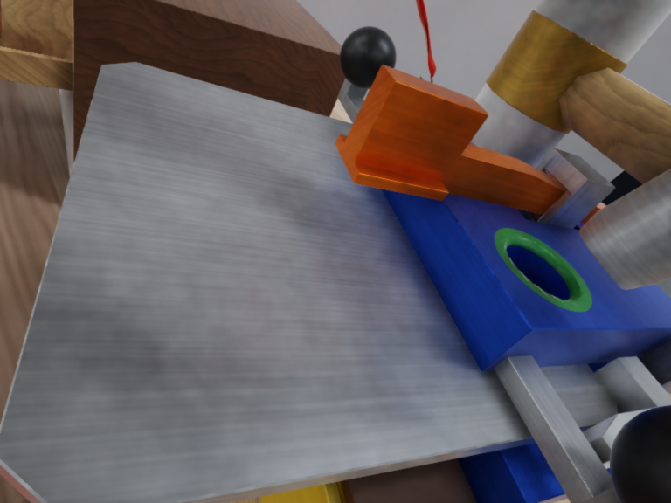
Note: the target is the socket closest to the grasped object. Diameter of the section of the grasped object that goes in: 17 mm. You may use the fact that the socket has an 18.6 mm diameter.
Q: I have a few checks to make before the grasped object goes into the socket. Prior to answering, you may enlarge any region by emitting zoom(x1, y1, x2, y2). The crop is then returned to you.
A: zoom(371, 130, 671, 430)
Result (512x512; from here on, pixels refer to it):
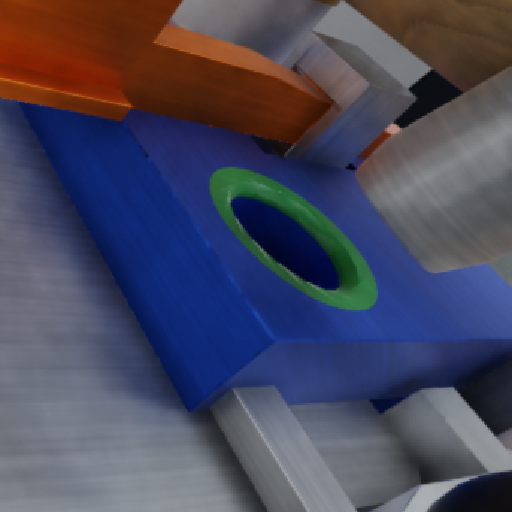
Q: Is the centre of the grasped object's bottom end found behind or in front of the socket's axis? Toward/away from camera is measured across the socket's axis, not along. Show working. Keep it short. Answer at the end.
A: Bottom at (392, 220), socket at (292, 233)
Gap along the axis ≈ 12.6 mm
Pushed straight in, it lands at (314, 286)
Its miss has a component of 25.7 px toward the viewer
Scale that way ≈ 3.06 px/mm
Offset = 25.7 / 3.06 = 8.4 mm
So: in front
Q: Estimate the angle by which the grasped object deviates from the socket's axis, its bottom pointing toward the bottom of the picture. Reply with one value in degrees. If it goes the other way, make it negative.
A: -14
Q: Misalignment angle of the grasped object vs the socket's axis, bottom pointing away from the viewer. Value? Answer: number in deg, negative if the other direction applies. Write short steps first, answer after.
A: If it were straight, the grasped object would be seen about 73° from end-on
It's seen about 84° from end-on
Its tail end leans 84 - 73 = 11° away from the viewer, so its bottom points toward the viewer
So: -11
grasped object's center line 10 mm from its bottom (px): (484, 173)
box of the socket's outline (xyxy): [232, 184, 353, 288]
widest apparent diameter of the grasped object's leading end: 136 px
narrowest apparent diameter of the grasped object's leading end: 15 px
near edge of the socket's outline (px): (267, 252)
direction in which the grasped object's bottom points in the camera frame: [-0.65, 0.53, 0.54]
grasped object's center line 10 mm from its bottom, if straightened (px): (465, 158)
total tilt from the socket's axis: 17°
